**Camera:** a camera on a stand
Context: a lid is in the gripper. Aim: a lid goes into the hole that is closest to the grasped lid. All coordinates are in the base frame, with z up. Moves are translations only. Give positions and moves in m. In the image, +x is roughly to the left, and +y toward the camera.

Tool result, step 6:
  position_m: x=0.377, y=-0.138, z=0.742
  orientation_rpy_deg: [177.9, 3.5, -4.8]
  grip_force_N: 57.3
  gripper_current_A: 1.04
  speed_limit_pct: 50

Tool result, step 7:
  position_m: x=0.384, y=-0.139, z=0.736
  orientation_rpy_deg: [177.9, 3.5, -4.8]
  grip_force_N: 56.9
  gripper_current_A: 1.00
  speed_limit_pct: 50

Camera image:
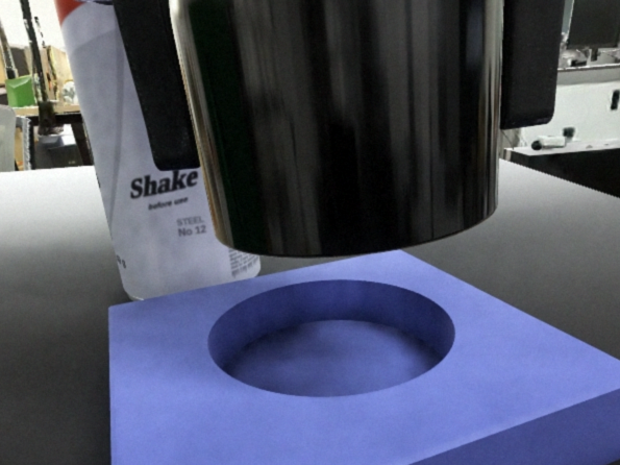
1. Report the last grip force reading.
56.9 N
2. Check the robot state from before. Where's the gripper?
x=0.384, y=-0.139, z=0.736
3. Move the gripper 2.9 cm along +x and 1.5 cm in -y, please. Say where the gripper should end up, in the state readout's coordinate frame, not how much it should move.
x=0.413, y=-0.154, z=0.736
